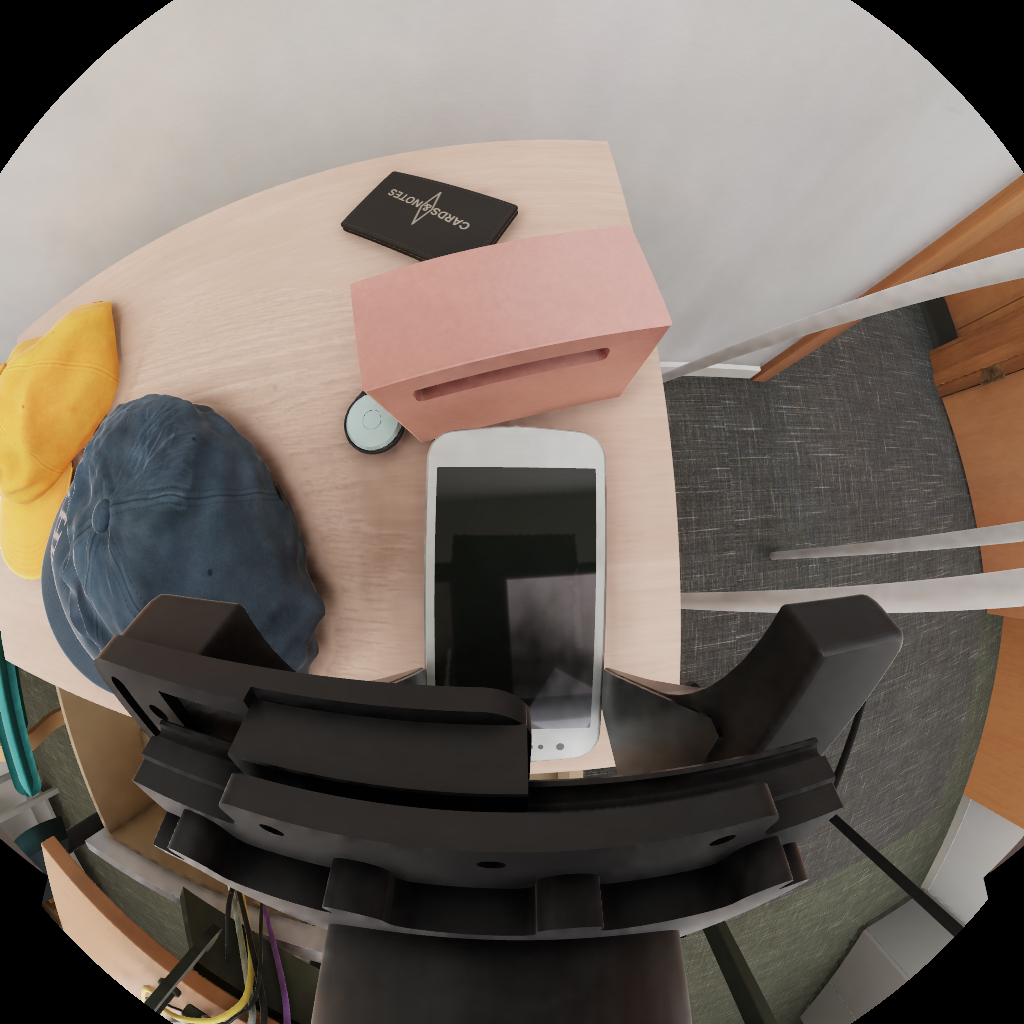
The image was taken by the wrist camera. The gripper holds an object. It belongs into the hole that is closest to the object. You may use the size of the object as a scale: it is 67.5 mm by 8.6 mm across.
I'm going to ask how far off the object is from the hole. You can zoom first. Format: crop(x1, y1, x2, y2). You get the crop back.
crop(260, 330, 740, 810)
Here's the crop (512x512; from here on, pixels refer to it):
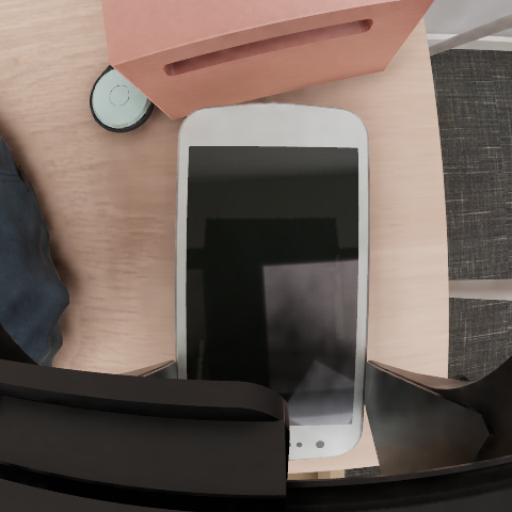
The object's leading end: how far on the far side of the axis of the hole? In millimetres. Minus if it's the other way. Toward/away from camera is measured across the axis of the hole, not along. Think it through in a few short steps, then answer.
Leading end at (274, 103), hole at (269, 45)
Gap along the axis ≈ 15.3 mm
Pushed straight in, it lands at (264, 63)
Its miss has a component of 16.6 px away from the camera
Scale that way ≈ 0.98 px/mm
Offset = 16.6 / 0.98 = 16.9 mm
=> 16.9
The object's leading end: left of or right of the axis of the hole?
left
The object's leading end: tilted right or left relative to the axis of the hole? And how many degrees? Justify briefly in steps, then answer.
Leading end at (274, 103)
50 mm back along its center line: (272, 244)
If it were straight, that would be at (307, 240)
The difference has a component of 34.4 px left
At about 2.89 px/mm, that's 34.4 / 2.89 = 11.9 mm
Its back end leans asin(11.9 / 50) = 14° that way, so its leading end points right
=> right, 14°
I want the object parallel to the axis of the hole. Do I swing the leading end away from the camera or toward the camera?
toward
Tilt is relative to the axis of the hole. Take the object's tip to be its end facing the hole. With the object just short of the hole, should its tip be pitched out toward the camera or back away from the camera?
Out toward the camera
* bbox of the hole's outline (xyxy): [163, 19, 373, 74]
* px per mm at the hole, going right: 3.1
